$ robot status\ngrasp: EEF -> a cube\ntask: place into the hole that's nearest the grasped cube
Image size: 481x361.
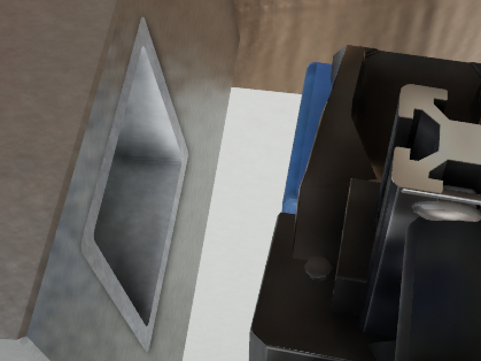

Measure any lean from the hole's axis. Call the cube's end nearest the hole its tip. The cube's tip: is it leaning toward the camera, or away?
toward
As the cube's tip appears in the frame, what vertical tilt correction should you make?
Tip tilted down
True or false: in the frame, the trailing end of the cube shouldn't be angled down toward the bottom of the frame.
True
